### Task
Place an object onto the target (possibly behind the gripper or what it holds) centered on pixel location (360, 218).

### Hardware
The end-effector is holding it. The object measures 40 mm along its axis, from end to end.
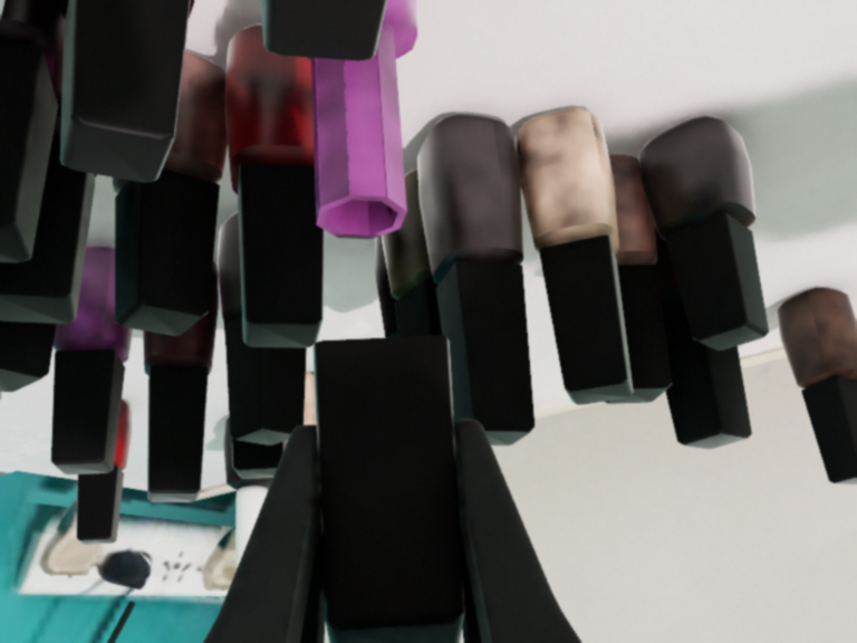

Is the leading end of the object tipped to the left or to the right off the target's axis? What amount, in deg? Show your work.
Leading end at (382, 376)
30 mm back along its center line: (392, 567)
If it were straight, that would be at (394, 581)
The difference has a component of 1.5 px to the left
At about 7.44 px/mm, that's 1.5 / 7.44 = 0.2 mm
Its tail end leans asin(0.2 / 30) = 0° that way
Answer: 0 degrees

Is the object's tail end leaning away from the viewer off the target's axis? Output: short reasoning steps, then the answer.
If it were straight, the object would be seen about 71° from end-on
It's seen about 56° from end-on
Its tail end leans 71 - 56 = 15° toward the viewer, so its leading end points away from the viewer
Answer: no

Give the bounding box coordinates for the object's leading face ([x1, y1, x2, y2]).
[312, 334, 449, 413]

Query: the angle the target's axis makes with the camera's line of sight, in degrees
61

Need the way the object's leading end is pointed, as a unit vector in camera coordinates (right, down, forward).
[-0.08, -0.80, 0.60]

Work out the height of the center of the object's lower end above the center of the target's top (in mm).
27.5
